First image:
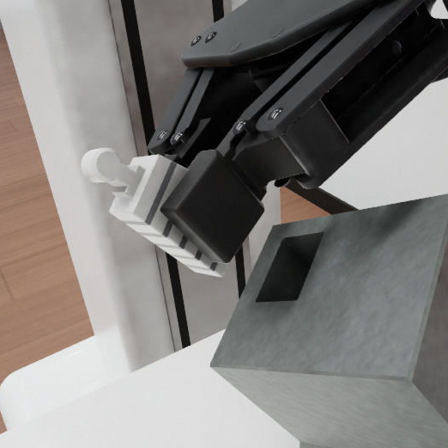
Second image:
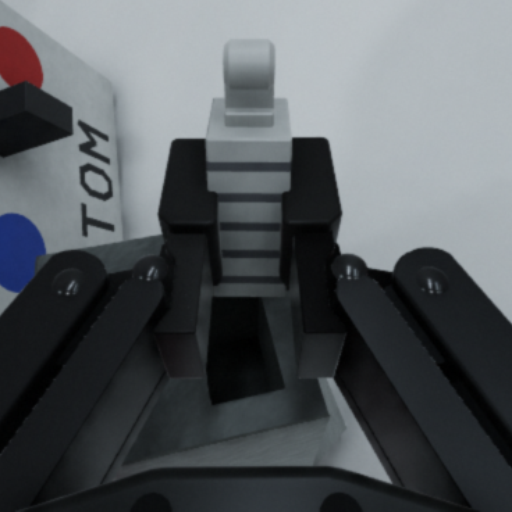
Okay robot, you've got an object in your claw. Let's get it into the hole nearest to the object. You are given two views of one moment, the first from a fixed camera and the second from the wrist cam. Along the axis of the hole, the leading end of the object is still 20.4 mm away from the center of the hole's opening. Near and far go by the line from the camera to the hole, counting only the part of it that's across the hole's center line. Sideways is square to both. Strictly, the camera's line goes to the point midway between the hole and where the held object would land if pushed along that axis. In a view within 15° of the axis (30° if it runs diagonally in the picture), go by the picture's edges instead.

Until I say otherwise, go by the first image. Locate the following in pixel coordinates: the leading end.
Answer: [223, 238]
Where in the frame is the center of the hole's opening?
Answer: [289, 267]
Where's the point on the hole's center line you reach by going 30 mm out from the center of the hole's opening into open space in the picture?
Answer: [221, 191]
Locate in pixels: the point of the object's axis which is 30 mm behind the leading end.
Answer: [124, 179]
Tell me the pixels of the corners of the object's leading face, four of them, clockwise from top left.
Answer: [224, 201], [254, 202], [223, 277], [195, 272]
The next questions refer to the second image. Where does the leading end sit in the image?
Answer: [249, 256]
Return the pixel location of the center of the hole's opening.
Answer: [236, 341]
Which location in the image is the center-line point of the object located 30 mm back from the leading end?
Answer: [249, 104]
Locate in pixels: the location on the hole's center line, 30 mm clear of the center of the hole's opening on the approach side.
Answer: [232, 258]
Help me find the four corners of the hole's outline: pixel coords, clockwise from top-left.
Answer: [193, 300], [258, 287], [285, 388], [210, 405]
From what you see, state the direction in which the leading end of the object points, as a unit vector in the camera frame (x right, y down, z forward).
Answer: [0.00, 0.83, 0.55]
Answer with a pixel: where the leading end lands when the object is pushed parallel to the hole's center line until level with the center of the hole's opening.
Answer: [250, 310]
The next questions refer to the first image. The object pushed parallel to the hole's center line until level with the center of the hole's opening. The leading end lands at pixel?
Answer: [270, 286]
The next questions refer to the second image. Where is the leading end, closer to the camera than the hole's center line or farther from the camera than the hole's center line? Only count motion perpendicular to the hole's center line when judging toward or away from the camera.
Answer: farther
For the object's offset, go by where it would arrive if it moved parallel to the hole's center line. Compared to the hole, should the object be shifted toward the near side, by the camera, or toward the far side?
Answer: Toward the near side, 6.7 mm.
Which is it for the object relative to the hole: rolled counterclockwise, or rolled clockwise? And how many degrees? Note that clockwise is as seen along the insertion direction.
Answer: clockwise, 13 deg
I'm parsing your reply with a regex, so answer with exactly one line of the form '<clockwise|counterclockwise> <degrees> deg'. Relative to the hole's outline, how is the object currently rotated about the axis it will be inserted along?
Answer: clockwise 13 deg
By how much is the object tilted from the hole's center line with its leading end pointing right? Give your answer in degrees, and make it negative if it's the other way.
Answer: -1
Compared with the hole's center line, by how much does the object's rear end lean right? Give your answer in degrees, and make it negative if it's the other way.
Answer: 1
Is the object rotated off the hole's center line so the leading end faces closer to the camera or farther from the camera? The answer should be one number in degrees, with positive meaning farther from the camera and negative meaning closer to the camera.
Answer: -14
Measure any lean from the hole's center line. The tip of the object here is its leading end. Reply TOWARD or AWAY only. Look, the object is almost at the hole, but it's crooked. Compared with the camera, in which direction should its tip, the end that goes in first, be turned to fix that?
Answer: AWAY
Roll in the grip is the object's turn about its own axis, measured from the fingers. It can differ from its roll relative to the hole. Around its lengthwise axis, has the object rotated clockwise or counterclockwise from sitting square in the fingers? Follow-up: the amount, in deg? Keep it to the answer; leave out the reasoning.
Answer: clockwise, 1 deg
